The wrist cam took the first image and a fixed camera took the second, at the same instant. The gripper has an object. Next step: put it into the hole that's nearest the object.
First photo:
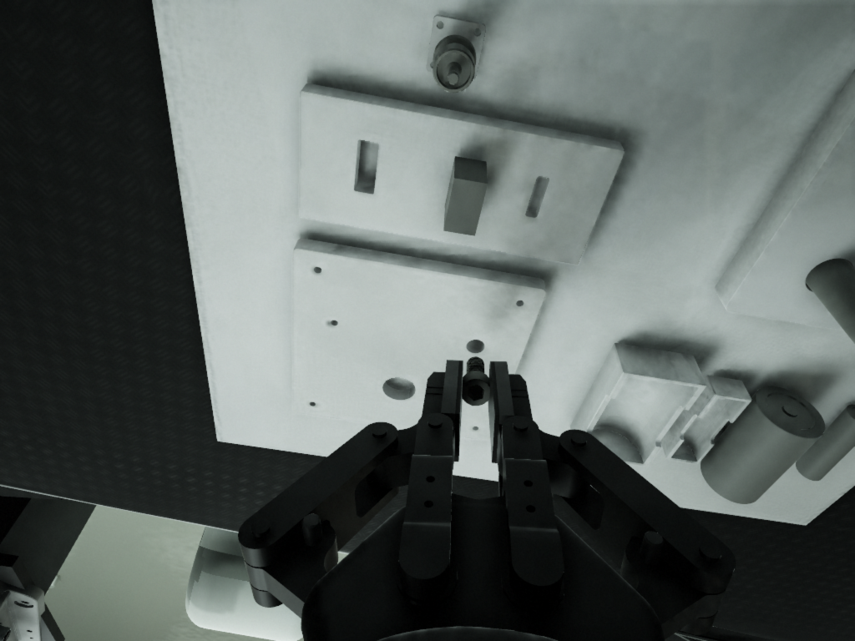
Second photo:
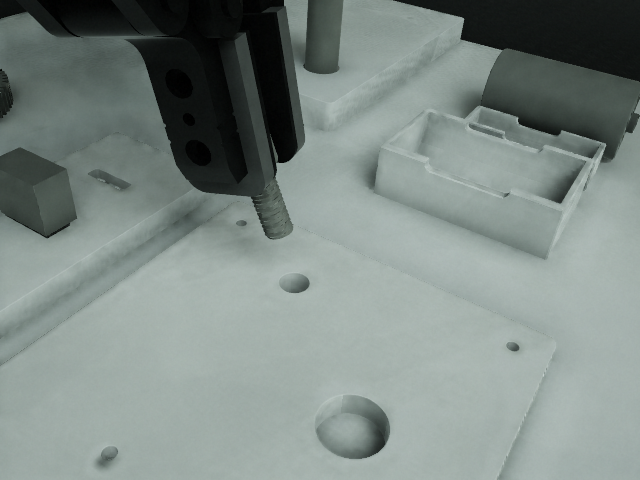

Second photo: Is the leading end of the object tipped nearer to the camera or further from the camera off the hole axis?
Nearer

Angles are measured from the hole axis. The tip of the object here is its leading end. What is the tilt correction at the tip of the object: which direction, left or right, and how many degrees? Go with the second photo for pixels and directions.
Left, 19°

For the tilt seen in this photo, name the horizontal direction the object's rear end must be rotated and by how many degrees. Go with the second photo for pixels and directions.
Right, 19°

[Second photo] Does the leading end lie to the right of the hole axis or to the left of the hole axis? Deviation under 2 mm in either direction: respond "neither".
Left
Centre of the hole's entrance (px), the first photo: (475, 346)
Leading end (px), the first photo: (475, 364)
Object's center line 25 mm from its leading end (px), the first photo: (475, 389)
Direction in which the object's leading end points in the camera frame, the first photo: [0.07, -0.33, 0.94]
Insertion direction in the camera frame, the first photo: [0.06, -0.65, 0.76]
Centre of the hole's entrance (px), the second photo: (294, 282)
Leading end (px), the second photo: (279, 231)
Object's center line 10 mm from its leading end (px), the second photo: (267, 200)
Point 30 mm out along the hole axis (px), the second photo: (298, 194)
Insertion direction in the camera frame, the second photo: [-0.06, 0.79, 0.61]
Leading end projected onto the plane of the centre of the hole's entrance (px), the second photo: (278, 278)
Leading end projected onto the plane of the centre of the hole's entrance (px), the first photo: (474, 339)
